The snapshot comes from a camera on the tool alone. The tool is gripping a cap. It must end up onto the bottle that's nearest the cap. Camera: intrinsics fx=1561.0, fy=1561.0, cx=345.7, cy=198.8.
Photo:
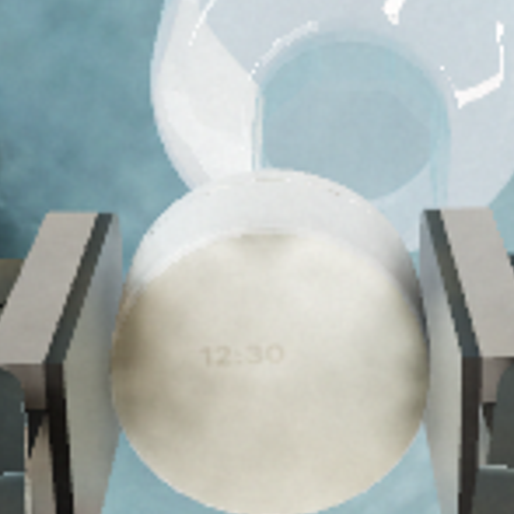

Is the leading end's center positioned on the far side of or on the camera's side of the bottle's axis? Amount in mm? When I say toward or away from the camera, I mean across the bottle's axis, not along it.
1 mm to the far side
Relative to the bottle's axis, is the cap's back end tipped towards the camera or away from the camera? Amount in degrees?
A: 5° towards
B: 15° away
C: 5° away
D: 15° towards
A
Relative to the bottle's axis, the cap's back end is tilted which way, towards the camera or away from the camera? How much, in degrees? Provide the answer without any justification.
5° towards
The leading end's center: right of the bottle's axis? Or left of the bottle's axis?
left
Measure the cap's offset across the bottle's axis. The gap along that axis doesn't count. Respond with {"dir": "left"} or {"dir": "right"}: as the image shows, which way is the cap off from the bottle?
{"dir": "left"}
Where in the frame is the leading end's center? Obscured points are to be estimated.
(273, 307)
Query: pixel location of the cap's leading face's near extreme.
(273, 167)
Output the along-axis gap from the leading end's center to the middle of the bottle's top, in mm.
32
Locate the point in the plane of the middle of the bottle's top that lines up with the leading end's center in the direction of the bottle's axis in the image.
(280, 179)
